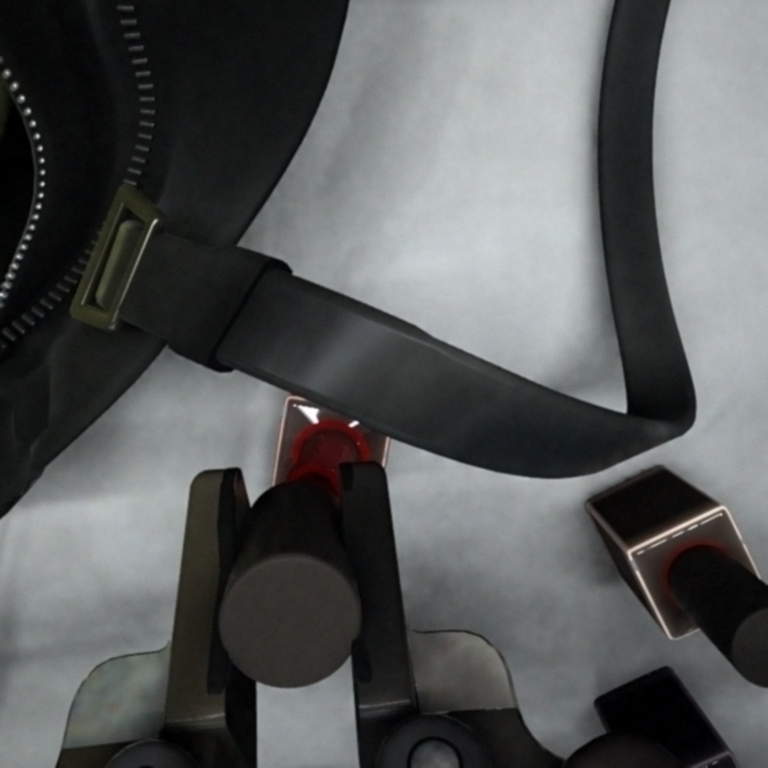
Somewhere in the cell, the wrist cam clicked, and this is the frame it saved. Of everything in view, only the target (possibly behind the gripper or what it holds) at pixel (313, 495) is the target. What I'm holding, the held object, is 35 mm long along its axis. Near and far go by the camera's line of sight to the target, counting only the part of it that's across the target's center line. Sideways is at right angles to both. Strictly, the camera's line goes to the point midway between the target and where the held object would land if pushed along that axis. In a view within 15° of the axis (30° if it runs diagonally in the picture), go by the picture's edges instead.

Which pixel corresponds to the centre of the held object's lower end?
[296, 529]

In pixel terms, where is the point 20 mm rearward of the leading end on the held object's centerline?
[293, 575]

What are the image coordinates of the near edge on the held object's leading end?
[317, 483]

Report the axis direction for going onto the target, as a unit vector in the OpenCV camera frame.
[0.03, -0.12, 0.99]

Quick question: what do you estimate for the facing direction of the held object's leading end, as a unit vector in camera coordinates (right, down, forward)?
[-0.10, -0.12, 0.99]

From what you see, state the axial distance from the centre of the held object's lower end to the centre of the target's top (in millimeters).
20.7

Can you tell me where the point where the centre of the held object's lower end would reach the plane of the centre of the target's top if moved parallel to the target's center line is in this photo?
[312, 495]

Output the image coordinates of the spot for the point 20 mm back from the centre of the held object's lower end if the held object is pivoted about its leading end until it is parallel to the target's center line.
[275, 576]

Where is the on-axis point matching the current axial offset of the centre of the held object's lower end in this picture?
[297, 529]

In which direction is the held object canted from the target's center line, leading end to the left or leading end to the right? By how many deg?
7° left

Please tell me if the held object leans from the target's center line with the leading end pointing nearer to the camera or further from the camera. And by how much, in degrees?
3° further

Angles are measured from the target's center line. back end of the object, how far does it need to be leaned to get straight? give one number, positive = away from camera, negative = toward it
+3°
